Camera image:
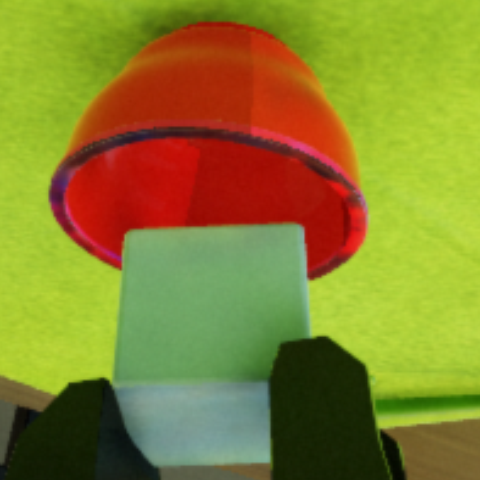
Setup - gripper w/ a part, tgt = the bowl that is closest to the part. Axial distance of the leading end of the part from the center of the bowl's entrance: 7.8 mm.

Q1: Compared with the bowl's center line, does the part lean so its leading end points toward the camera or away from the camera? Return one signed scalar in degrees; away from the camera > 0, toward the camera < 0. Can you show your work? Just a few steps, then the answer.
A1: If it were straight, the part would be seen about 63° from end-on
It's seen about 56° from end-on
Its rear end leans 63 - 56 = 7° toward the camera, so its leading end points away from the camera
Final answer: 7
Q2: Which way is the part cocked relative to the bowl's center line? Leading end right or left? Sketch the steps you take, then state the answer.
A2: Leading end at (219, 271)
20 mm back along its center line: (218, 401)
If it were straight, that would be at (203, 408)
The difference has a component of 13.5 px right
At about 7.66 px/mm, that's 13.5 / 7.66 = 1.8 mm
Its rear end leans asin(1.8 / 20) = 5° that way, so its leading end points left
Final answer: Left
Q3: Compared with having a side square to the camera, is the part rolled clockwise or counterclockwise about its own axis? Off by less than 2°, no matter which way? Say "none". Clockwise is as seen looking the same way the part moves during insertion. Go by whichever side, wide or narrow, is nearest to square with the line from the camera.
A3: Counterclockwise
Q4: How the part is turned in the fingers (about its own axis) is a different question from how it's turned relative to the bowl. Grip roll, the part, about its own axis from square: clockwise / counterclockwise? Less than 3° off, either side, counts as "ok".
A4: Clockwise
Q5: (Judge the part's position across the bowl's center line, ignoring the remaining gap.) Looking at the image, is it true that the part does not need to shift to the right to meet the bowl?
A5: Yes
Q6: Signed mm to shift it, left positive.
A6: 2.5 mm
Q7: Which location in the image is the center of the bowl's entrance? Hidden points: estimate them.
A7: (207, 221)
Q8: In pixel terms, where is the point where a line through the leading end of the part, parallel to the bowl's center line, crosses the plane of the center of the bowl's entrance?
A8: (224, 224)
